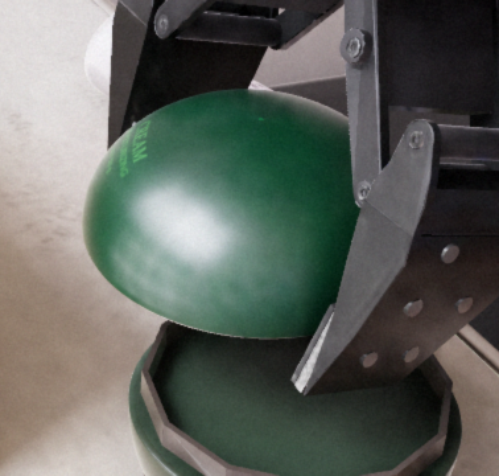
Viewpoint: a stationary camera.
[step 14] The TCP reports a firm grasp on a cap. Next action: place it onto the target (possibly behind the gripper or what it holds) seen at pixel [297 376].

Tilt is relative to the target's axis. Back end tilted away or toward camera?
toward
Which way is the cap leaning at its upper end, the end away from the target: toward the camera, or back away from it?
Toward the camera
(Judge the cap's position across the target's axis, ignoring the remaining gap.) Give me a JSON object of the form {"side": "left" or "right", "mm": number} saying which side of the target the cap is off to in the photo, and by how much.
{"side": "left", "mm": 15}
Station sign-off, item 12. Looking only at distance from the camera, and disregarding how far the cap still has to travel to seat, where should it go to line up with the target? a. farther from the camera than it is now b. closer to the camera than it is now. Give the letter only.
b
